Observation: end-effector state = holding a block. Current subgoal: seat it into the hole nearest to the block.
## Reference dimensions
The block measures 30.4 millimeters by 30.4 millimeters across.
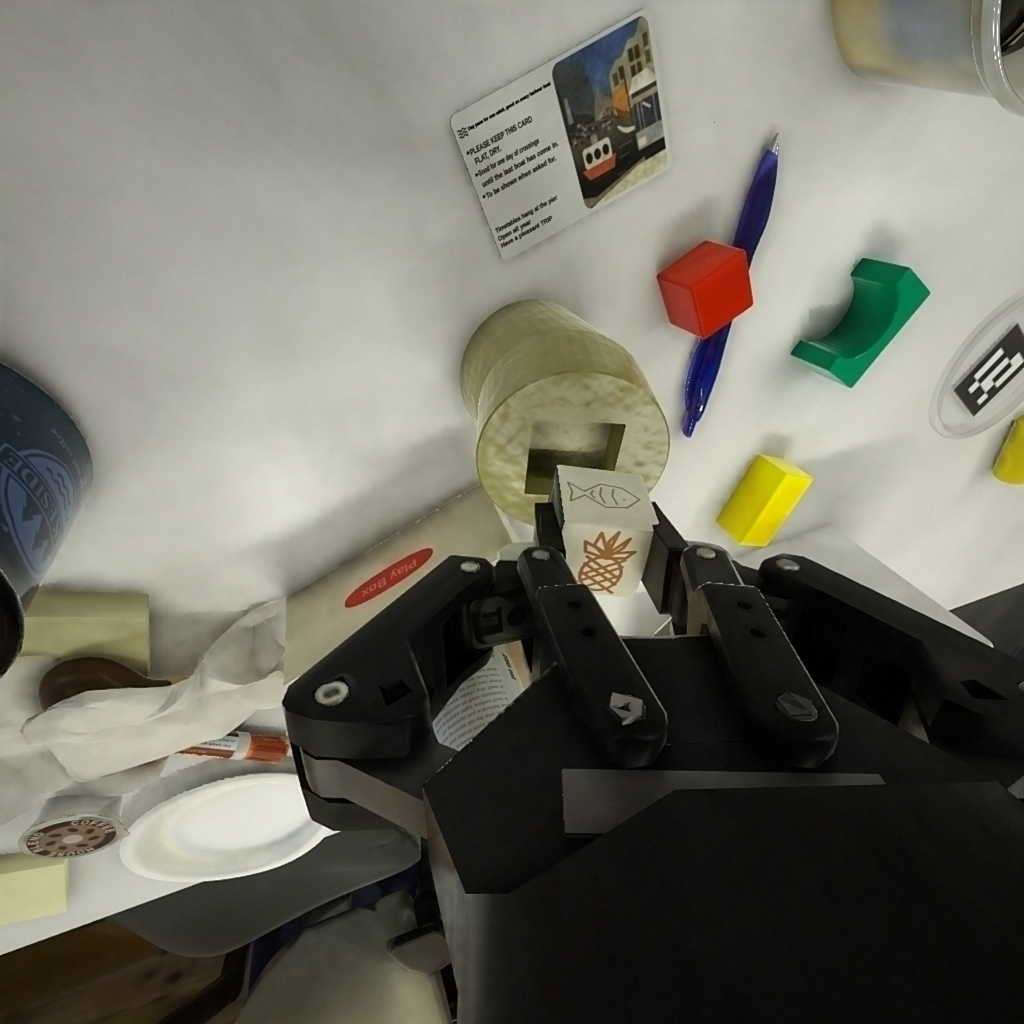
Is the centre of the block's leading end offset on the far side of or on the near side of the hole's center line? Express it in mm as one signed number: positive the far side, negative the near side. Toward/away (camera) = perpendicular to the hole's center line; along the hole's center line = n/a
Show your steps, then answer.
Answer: Leading end at [589, 503], hole at [572, 461]
Gap along the axis ≈ 22.7 mm
Pushed straight in, it lands at [580, 466]
Its miss has a component of 6.9 px to the far side
Scale that way ≈ 2.03 px/mm
Offset = 6.9 / 2.03 = 3.4 mm
So: 3.4

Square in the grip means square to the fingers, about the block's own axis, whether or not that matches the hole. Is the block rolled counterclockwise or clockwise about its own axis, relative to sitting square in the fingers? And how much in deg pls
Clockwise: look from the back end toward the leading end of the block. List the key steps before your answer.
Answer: Across its leading end, its midline runs from [547, 498] to [629, 507]
Square in the fingers, that would run from [547, 502] to [630, 503]
So it's rolled about 7° clockwise
So: 7° clockwise

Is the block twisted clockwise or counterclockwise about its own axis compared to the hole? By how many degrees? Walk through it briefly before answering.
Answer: Across its leading end, its midline runs from [547, 498] to [629, 507]
Matched to the hole, that would run from [547, 501] to [630, 505]
So it's rolled about 4° clockwise
So: 4° clockwise

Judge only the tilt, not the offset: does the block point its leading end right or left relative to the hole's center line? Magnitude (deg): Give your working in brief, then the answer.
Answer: Leading end at [589, 503]
30 mm back along its center line: [601, 561]
If it were straight, that would be at [602, 564]
The difference has a component of 0.7 px left
At about 3.2 px/mm, that's 0.7 / 3.2 = 0.2 mm
Its back end leans asin(0.2 / 30) = 0° that way
So: 0°

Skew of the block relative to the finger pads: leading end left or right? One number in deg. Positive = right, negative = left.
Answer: 0

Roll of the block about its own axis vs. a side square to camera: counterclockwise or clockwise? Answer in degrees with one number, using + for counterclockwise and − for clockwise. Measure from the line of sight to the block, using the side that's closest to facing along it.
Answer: -23
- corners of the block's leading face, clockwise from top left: [556, 463], [642, 473], [618, 538], [540, 530]
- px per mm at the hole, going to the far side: 2.0
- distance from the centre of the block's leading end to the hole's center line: 4.4 mm
